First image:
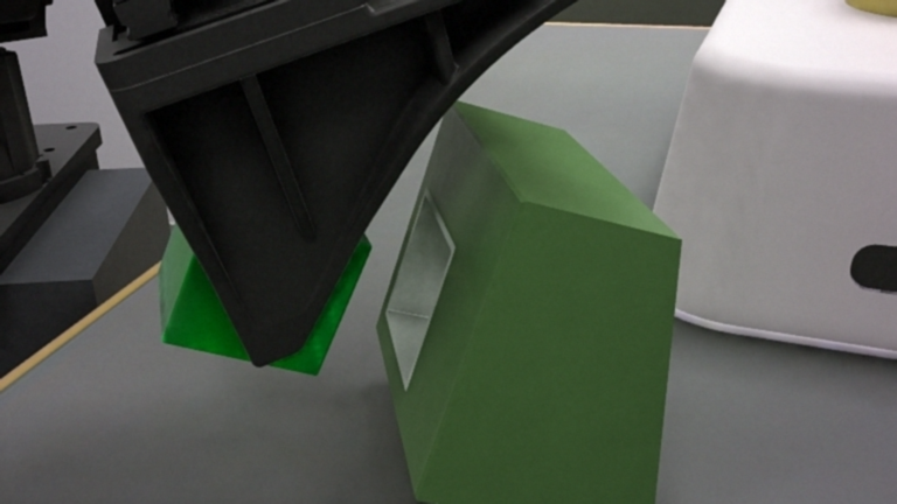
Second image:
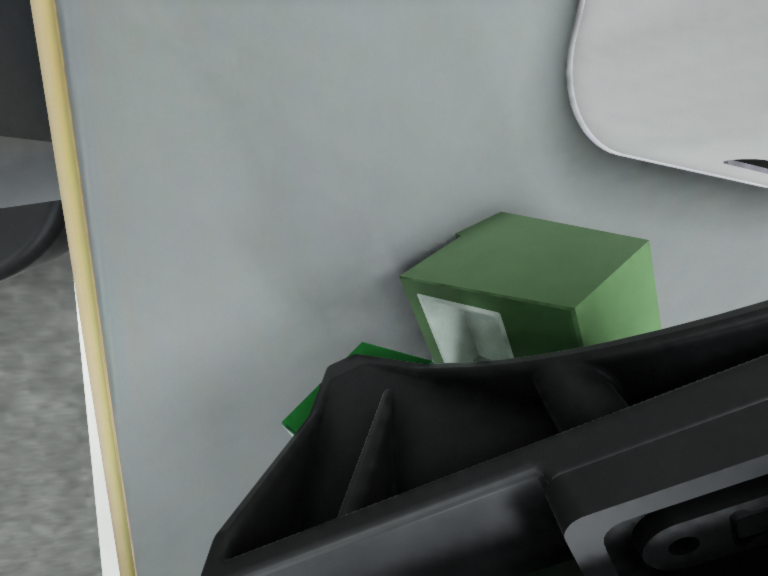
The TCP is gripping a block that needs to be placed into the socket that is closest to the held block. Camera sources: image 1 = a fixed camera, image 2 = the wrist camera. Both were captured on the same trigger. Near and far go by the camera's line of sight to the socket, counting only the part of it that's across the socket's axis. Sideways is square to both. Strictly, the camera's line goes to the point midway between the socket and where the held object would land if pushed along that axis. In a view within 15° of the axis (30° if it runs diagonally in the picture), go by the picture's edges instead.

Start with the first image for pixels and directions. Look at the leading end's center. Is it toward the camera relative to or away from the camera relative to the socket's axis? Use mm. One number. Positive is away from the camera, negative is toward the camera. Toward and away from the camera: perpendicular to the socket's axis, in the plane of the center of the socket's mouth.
0.6
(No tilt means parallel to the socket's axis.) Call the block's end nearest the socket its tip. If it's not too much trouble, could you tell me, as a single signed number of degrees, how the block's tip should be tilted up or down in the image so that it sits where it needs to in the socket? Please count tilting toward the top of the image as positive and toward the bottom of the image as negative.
+3°
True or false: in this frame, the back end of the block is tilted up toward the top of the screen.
True
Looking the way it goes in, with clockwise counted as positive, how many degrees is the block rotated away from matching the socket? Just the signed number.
-2
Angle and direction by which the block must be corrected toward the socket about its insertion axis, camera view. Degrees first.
2° clockwise
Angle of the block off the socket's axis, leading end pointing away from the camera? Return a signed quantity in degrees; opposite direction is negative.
9
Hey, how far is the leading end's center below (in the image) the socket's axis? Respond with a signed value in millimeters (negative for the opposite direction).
3.5
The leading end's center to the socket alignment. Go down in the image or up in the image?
up
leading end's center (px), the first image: (329, 279)
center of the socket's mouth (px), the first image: (416, 283)
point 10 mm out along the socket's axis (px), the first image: (381, 276)
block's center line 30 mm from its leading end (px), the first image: (219, 249)
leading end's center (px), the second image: (419, 390)
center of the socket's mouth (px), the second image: (471, 352)
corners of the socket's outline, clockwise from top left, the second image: (421, 298), (496, 317), (527, 414), (452, 378)
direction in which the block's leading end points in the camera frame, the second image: [0.65, -0.61, 0.45]
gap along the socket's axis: 23.3 mm
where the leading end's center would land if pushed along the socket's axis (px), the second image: (465, 352)
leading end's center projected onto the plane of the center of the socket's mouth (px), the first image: (413, 296)
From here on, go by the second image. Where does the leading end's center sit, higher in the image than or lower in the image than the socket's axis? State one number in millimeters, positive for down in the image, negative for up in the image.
-1.5
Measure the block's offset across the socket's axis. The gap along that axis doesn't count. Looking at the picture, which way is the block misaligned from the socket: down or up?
Up
